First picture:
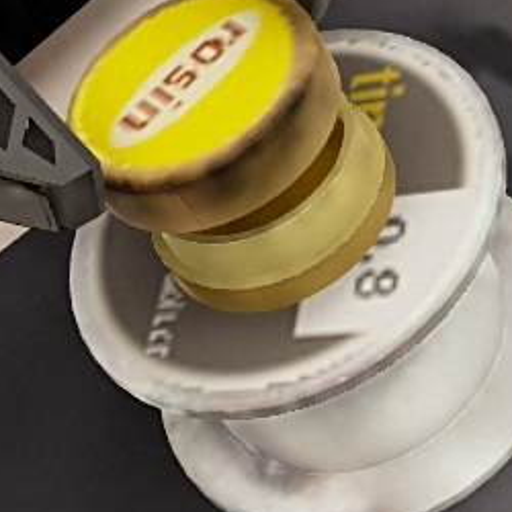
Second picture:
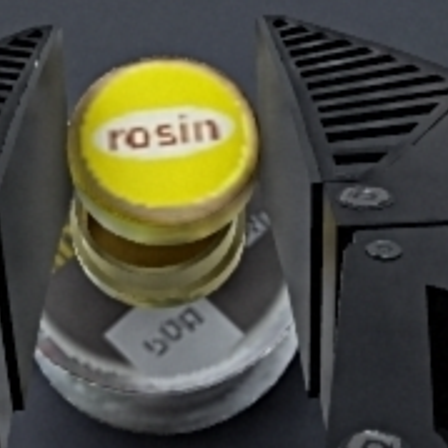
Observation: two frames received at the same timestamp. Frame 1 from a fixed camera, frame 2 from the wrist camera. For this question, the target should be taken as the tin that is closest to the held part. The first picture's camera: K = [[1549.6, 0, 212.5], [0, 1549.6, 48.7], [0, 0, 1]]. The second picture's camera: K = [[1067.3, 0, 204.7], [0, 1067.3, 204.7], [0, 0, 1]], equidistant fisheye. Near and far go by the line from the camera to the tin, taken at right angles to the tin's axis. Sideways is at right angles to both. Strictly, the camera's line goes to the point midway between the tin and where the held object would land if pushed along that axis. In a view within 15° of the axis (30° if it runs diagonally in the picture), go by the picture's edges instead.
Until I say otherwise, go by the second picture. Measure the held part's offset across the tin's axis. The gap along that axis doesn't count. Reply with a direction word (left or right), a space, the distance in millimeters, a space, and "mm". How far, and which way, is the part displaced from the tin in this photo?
right 2.4 mm
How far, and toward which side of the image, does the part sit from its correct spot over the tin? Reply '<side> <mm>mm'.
right 2.4mm
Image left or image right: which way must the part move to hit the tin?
Image left
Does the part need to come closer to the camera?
Yes.
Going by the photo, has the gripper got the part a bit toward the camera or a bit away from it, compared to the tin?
A bit away from the camera, 2.5 mm.
